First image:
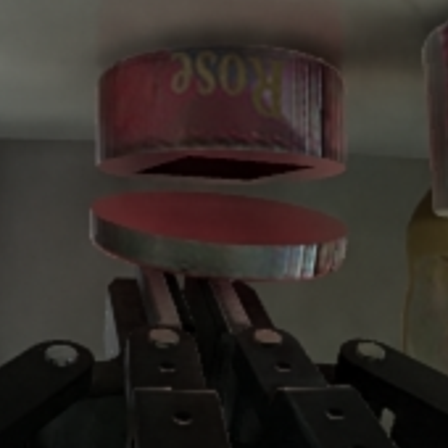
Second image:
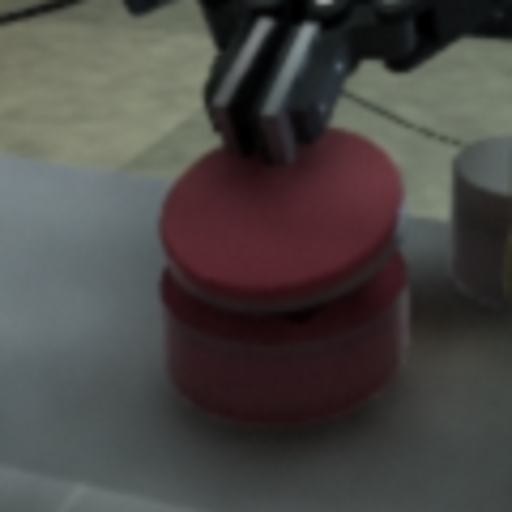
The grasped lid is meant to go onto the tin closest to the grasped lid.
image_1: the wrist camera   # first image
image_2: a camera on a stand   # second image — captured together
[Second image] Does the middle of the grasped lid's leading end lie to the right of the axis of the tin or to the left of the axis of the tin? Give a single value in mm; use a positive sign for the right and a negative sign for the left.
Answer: 1

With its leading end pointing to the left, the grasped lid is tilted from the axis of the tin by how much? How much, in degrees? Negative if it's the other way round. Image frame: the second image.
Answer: -7.0

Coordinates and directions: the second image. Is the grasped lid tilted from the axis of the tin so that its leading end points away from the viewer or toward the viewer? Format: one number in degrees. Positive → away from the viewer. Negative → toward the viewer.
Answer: 14.0

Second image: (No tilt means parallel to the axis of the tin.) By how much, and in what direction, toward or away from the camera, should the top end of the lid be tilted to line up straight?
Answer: 14.0° away from the camera
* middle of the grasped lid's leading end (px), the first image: (219, 214)
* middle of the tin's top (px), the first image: (221, 169)
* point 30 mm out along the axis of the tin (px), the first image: (220, 284)
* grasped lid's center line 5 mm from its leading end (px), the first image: (218, 233)
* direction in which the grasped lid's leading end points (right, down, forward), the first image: [0.04, -0.97, -0.23]
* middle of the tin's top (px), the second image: (285, 272)
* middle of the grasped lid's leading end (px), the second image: (286, 220)
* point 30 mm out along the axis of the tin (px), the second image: (283, 171)
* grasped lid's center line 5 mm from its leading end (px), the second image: (284, 206)
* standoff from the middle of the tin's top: 12 mm
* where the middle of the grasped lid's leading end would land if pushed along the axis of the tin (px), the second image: (287, 259)
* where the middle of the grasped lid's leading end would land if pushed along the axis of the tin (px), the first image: (220, 166)
